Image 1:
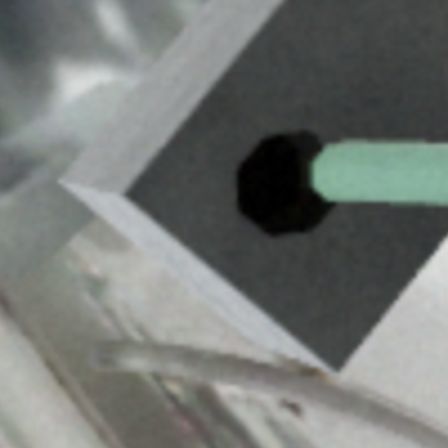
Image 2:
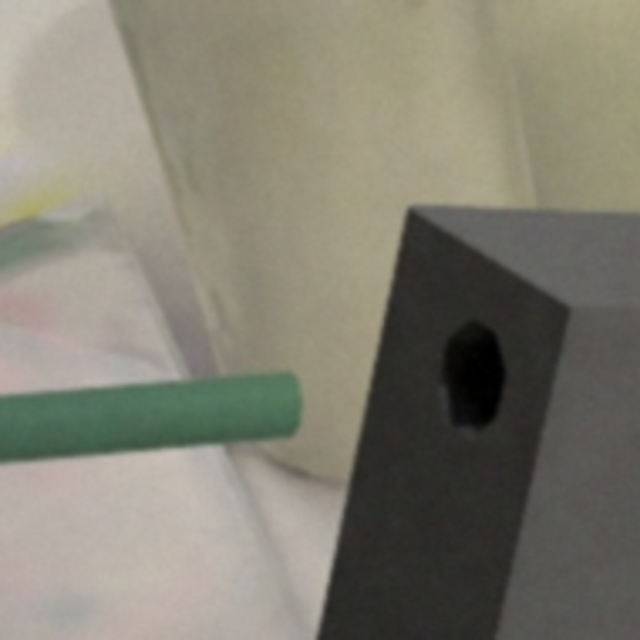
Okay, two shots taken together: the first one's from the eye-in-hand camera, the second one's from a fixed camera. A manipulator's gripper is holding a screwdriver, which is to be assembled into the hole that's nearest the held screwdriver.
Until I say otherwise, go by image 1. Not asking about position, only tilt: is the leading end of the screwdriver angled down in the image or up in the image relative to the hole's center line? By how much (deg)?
down, 0.7 deg
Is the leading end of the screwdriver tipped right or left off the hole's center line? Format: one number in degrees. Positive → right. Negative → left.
-8.4
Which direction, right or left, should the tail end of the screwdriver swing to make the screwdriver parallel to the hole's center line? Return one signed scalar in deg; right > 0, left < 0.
-8.4
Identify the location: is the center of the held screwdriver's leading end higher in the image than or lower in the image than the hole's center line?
higher
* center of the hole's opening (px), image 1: (289, 182)
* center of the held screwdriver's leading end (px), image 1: (338, 169)
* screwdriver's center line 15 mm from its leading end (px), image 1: (403, 172)
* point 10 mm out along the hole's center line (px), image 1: (313, 185)
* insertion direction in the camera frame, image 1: [-0.23, -0.04, 0.97]
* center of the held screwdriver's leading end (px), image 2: (293, 405)
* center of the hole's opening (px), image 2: (471, 380)
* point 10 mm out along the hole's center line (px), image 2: (369, 382)
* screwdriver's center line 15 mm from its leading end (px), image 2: (109, 419)
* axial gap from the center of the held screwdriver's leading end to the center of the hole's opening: 17 mm
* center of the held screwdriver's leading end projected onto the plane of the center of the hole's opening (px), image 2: (470, 401)
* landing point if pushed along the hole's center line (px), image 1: (297, 164)
